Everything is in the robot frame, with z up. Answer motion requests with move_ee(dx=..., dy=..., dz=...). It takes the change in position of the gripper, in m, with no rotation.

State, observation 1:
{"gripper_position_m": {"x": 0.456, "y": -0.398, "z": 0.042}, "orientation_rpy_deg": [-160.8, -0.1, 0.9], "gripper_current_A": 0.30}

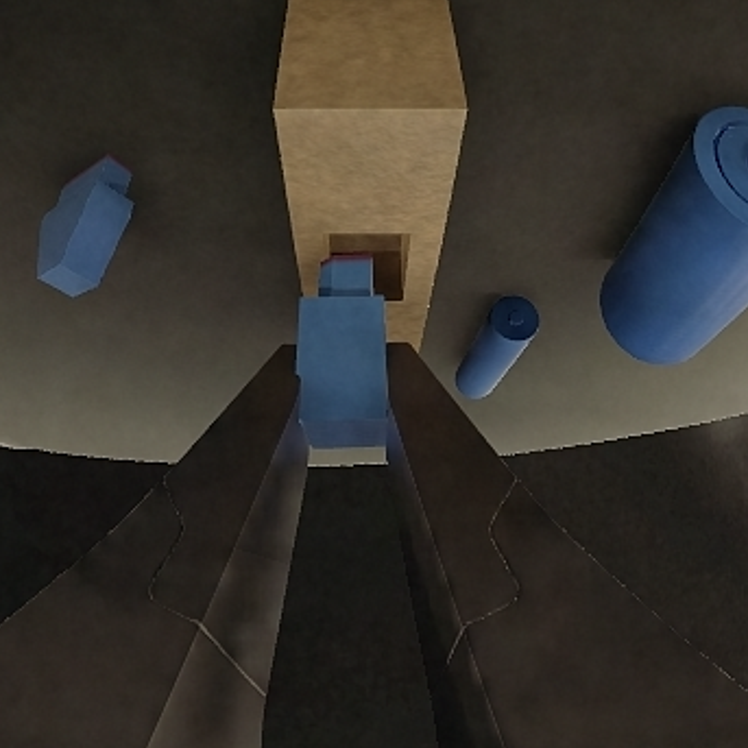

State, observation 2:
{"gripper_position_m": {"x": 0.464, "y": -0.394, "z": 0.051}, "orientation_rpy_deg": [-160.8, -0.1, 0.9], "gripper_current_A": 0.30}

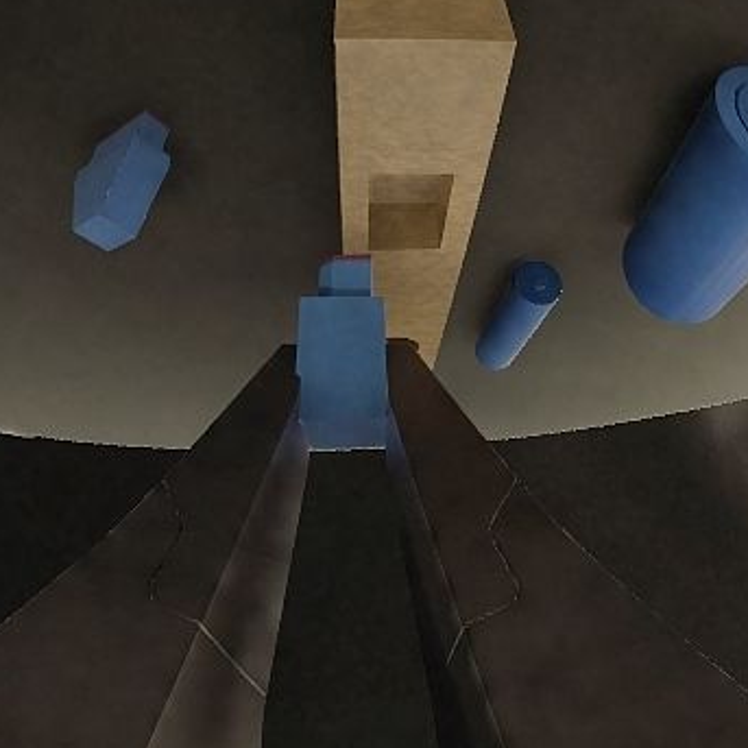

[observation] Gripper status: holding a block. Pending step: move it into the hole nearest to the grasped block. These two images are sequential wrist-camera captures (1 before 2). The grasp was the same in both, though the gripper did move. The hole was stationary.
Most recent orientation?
[-160.8, -0.1, 0.9]

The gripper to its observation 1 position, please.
move_ee(dx=-0.008, dy=-0.004, dz=-0.009)
